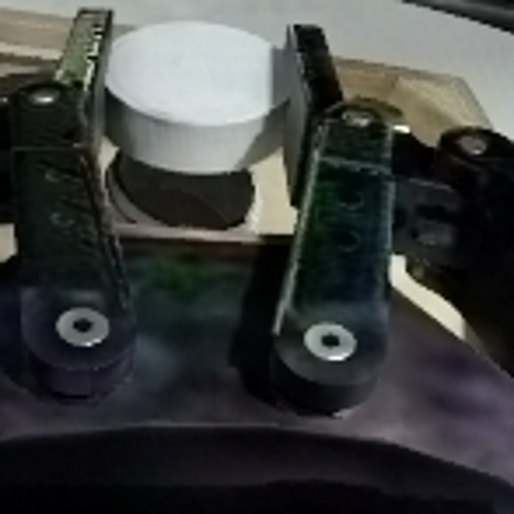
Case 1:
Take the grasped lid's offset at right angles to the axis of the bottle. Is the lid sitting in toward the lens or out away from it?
in

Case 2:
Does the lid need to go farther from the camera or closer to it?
Farther from the camera, by 5 mm.

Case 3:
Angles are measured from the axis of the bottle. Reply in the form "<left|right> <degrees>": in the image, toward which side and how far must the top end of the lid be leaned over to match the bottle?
right 10

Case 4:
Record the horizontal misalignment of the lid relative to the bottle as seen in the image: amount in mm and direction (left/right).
3 mm left

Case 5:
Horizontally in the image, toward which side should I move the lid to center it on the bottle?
The right.
